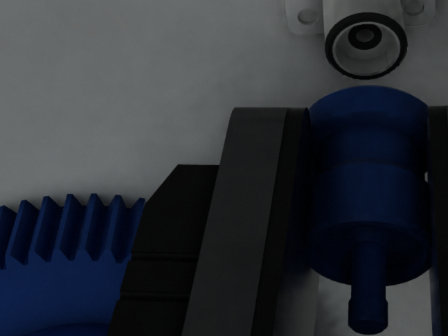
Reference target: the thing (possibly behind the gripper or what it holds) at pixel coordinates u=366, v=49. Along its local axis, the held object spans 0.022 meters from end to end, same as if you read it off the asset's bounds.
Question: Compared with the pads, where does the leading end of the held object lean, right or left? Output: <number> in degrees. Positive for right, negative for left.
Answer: 0

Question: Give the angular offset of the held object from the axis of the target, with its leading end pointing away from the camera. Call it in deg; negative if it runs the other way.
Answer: -12

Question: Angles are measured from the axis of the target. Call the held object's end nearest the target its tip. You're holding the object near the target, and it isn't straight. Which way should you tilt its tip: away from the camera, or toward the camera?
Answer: away

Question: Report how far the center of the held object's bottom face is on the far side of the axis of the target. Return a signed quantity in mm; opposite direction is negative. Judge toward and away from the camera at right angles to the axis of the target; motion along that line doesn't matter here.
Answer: 5.7

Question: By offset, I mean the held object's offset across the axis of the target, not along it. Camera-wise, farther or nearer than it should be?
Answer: Farther

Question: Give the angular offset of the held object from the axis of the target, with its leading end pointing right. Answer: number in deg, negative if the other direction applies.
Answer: 5

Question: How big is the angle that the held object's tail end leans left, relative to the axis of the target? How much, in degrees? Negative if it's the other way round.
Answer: 5
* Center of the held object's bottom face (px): (370, 125)
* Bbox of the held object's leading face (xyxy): [302, 82, 439, 164]
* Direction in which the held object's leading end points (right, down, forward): [0.06, -0.74, 0.67]
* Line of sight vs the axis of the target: 37°
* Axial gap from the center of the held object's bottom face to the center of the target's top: 5.1 mm
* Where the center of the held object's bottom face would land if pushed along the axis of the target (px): (367, 93)
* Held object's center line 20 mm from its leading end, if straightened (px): (386, 282)
